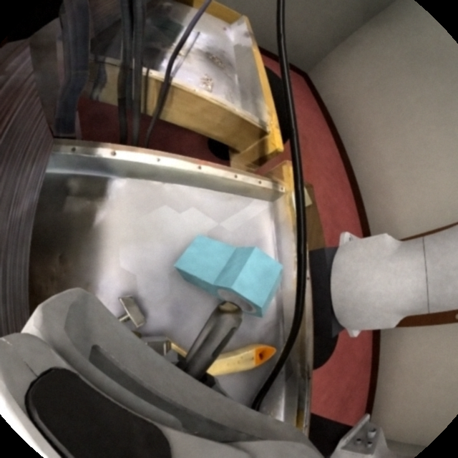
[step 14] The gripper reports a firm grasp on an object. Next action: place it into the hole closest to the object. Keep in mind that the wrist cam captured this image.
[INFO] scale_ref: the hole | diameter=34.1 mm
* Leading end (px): [235, 304]
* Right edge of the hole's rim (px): [252, 310]
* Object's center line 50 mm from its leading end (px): [206, 349]
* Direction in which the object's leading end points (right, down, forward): [0.51, -0.69, 0.50]
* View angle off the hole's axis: 75°
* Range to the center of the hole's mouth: 18.8 cm
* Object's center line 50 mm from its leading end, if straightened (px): [206, 350]
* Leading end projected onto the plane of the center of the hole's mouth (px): [236, 303]
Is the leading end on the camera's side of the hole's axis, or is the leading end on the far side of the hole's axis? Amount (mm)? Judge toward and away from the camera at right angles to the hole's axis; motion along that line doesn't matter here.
Hard to tell from this view: somewhere between 0.0 mm and 15.0 mm to the far side. A closer look or another angle would help.
